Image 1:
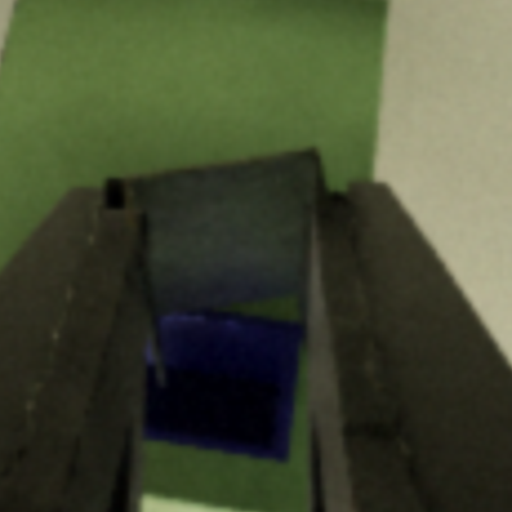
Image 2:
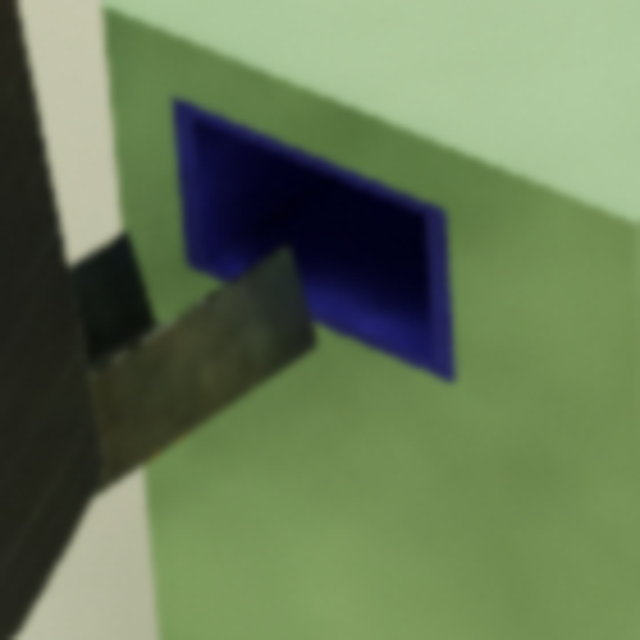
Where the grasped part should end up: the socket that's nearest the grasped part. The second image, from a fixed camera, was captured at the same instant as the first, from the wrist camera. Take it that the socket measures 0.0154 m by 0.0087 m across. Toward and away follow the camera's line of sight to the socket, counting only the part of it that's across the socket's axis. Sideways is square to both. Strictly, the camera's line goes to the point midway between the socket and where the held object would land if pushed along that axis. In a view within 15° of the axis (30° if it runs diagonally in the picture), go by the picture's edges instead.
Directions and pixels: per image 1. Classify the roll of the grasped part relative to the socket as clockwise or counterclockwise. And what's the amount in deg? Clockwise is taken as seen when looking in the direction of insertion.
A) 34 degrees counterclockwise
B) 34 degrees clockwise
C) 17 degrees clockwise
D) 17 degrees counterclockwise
D
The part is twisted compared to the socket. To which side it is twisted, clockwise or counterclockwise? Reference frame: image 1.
Counterclockwise
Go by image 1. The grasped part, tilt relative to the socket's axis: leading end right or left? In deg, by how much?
0 degrees
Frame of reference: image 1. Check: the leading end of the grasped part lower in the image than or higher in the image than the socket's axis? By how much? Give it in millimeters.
Higher, 2 mm
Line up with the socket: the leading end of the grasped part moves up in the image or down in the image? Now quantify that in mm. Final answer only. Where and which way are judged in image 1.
Down, 2 mm
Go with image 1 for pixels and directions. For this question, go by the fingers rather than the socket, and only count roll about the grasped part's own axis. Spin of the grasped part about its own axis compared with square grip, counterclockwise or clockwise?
Counterclockwise
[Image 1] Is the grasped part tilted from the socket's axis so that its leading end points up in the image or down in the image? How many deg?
0 degrees
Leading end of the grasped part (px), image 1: (231, 336)
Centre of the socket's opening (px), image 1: (184, 373)
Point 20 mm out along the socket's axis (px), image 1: (175, 309)
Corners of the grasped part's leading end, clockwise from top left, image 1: (151, 312), (301, 287), (313, 361), (159, 386)
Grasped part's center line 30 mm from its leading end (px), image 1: (227, 225)
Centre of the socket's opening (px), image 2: (312, 238)
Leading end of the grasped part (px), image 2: (219, 288)
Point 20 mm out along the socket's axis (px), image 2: (37, 422)
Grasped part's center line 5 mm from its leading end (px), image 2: (152, 332)
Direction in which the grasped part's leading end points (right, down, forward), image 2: [0.70, -0.41, 0.58]
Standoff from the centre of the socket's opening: 3 mm
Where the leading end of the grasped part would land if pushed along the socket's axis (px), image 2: (263, 259)
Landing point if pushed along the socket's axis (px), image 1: (231, 346)
